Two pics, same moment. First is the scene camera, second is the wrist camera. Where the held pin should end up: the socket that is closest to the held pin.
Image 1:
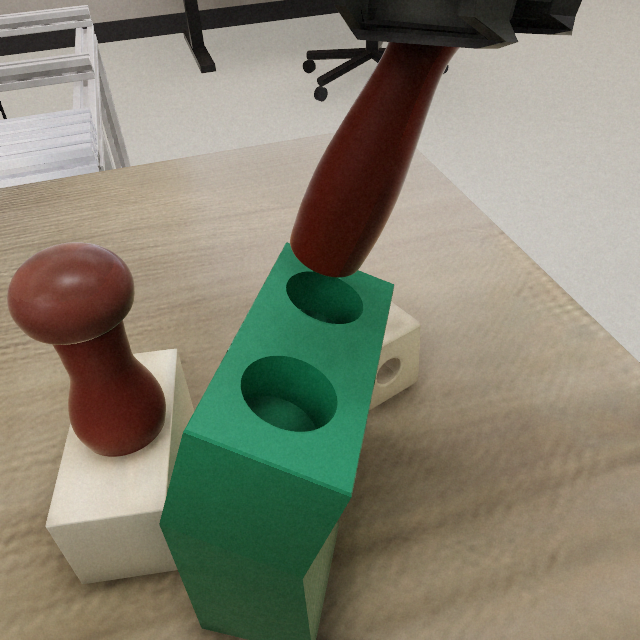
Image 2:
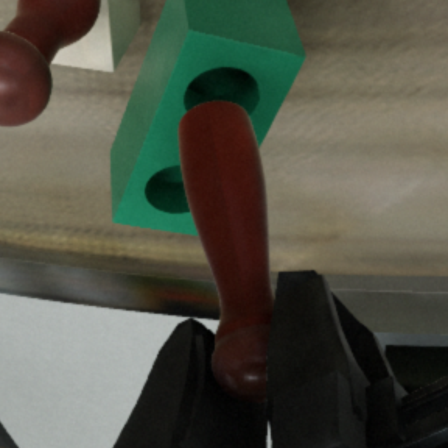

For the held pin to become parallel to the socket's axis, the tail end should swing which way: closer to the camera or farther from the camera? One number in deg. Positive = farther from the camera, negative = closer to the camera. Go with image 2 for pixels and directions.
-7
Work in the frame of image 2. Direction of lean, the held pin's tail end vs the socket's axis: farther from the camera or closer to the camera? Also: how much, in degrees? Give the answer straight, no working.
Farther, 7°
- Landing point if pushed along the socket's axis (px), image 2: [208, 93]
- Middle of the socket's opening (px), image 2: [222, 97]
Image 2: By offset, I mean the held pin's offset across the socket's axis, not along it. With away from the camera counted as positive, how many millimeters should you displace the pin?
2.2 mm
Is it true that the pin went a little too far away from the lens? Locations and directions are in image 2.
No
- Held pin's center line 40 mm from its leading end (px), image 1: [396, 98]
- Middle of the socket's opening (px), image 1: [325, 296]
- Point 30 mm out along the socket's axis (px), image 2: [238, 180]
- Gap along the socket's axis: 11.6 mm
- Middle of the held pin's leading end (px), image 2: [213, 123]
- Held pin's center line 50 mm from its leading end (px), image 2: [247, 302]
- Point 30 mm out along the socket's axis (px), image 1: [367, 191]
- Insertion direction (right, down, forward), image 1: [-0.30, 0.74, 0.60]
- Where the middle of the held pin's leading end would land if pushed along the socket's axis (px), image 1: [310, 290]
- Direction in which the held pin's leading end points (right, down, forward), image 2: [-0.15, -0.66, 0.74]
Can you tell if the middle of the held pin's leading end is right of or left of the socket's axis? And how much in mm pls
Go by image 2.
Left, 3.3 mm
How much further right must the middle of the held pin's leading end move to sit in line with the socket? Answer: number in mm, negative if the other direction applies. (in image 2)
3.3
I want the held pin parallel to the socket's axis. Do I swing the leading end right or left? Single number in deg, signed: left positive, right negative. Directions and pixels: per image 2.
0
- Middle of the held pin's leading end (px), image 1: [325, 252]
